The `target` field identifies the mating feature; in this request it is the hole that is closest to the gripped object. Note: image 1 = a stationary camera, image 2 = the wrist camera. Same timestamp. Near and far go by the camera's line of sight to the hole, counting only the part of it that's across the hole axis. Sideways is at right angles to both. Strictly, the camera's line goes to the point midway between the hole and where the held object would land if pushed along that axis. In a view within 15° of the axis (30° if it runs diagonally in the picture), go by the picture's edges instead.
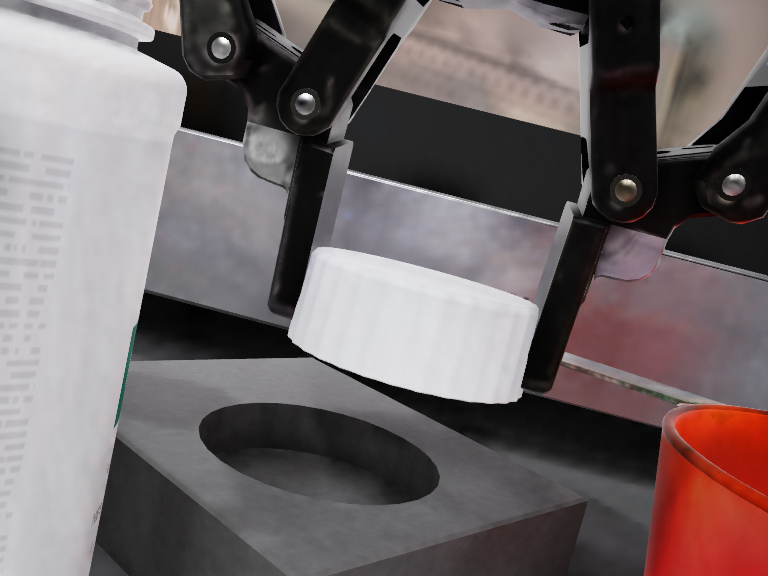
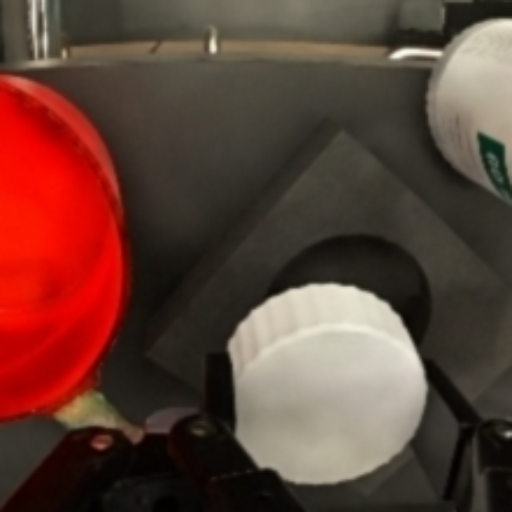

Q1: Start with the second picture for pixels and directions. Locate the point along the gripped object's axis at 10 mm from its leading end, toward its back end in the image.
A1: [324, 391]
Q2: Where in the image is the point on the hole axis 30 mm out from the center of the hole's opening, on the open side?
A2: [374, 371]
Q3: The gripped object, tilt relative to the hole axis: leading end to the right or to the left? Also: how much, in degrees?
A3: right, 2°
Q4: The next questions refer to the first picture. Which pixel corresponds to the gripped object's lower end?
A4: [404, 362]
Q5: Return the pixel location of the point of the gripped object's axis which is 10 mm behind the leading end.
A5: [416, 318]
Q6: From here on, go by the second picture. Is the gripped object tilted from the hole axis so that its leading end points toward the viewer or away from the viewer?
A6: toward
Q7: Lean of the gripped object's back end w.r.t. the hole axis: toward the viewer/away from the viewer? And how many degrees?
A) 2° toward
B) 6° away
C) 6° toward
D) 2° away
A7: D
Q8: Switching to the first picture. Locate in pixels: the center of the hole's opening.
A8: [321, 447]
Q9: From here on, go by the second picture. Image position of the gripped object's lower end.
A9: [318, 368]
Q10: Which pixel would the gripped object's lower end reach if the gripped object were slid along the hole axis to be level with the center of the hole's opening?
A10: [305, 329]
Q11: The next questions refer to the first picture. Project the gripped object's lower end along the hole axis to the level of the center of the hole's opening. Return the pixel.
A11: [380, 456]
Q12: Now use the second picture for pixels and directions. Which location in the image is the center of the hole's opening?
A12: [348, 317]
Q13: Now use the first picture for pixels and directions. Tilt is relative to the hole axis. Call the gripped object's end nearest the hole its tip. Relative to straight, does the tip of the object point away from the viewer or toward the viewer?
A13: toward
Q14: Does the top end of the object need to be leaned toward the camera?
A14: Yes
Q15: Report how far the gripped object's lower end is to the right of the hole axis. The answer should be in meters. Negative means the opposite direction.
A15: 0.0130
